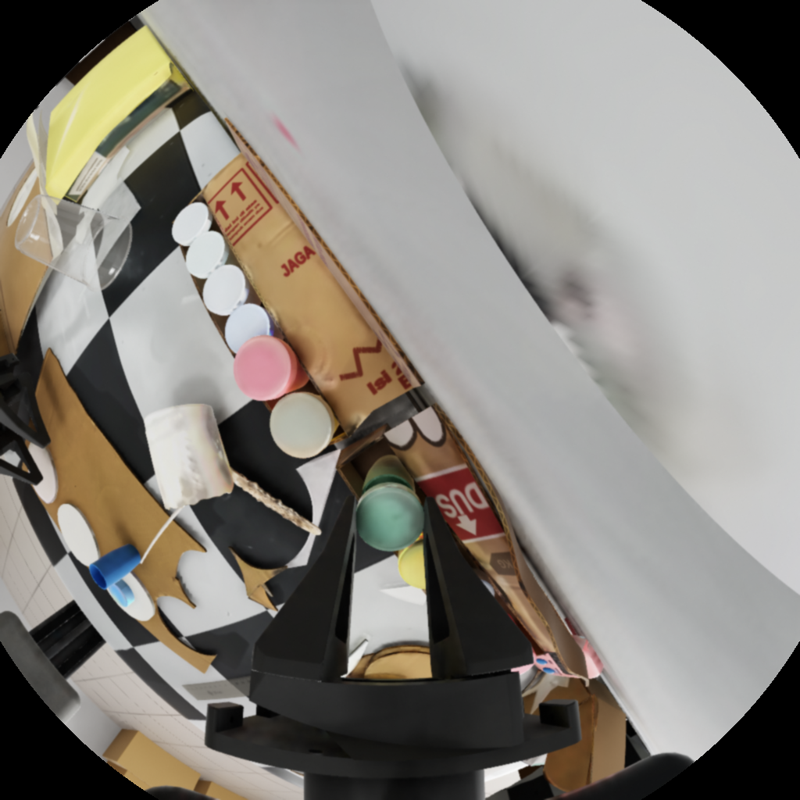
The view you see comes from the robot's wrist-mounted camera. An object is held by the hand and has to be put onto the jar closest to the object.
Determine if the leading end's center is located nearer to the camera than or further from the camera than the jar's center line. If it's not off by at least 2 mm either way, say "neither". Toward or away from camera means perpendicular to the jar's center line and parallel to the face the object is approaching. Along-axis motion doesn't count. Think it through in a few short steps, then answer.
Leading end at (389, 514), jar at (388, 499)
Gap along the axis ≈ 4.6 mm
Pushed straight on, it lands at (389, 510)
Its miss has a component of 10.5 px further from the camera
Scale that way ≈ 1.95 px/mm
Offset = 10.5 / 1.95 = 5.4 mm
=> Further

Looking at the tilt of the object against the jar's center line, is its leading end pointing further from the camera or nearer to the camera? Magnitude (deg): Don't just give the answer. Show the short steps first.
If it were straight, the object would be seen about 23° from end-on
It's seen about 19° from end-on
Its tail end leans 23 - 19 = 4° nearer to the camera, so its leading end points further from the camera
=> Further, 4°
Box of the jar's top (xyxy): [361, 474, 415, 523]
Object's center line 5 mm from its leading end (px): (389, 517)
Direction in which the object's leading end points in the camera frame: [-0.06, 0.02, 1.00]
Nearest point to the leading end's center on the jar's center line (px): (387, 503)
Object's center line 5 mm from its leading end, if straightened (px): (389, 518)
